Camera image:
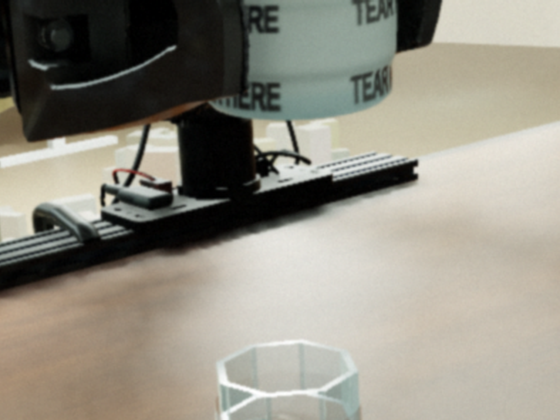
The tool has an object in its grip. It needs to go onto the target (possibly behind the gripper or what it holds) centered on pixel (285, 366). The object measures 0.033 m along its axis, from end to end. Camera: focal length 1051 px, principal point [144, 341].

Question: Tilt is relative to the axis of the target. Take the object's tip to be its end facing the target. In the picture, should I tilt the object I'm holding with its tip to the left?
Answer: No

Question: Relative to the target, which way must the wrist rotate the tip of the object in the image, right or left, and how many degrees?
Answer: Right, 2 degrees

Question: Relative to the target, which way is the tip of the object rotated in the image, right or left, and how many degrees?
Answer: Left, 2 degrees

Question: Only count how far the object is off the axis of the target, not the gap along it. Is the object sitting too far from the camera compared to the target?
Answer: Yes

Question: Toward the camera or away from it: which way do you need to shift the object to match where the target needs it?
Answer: Toward

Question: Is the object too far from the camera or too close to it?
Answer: Too far from the camera, by 5.7 mm.

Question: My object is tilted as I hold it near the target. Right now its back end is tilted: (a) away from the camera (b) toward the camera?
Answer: b

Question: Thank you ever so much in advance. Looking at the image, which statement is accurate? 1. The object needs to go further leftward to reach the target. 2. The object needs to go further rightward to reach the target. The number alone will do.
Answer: 1
